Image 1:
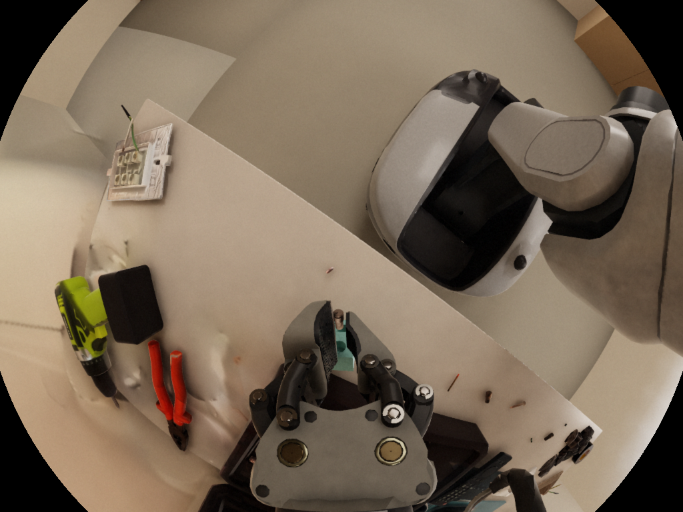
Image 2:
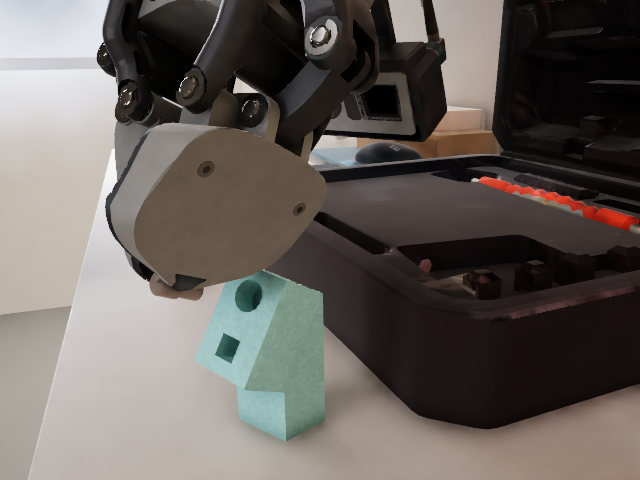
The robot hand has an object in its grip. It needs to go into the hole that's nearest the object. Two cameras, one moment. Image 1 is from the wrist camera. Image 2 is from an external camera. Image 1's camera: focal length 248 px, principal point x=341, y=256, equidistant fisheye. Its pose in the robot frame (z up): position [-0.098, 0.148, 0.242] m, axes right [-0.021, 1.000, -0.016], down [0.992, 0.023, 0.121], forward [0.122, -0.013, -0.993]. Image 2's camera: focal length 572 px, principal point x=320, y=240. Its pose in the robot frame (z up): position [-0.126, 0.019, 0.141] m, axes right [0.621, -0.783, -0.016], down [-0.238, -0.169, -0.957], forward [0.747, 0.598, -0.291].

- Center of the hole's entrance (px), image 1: x=338, y=346
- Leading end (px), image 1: x=339, y=327
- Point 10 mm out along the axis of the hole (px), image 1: x=338, y=339
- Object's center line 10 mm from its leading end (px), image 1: x=338, y=318
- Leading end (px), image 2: x=197, y=291
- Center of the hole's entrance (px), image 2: x=248, y=295
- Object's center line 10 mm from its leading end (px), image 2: x=173, y=286
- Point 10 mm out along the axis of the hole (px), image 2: x=229, y=290
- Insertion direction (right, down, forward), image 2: [0.49, 0.25, 0.83]
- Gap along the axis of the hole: 21.3 mm
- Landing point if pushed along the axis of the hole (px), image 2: x=241, y=303
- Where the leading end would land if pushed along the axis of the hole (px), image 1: x=341, y=343

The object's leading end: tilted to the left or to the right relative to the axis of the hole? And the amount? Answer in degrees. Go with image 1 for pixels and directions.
Left, 1°

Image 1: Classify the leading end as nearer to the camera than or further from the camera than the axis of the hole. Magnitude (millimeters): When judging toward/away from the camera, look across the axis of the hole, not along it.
Further, 2.7 mm

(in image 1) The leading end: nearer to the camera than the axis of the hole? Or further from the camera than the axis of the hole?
Further

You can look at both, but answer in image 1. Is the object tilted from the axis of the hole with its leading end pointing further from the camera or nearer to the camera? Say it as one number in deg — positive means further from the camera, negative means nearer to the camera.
-2
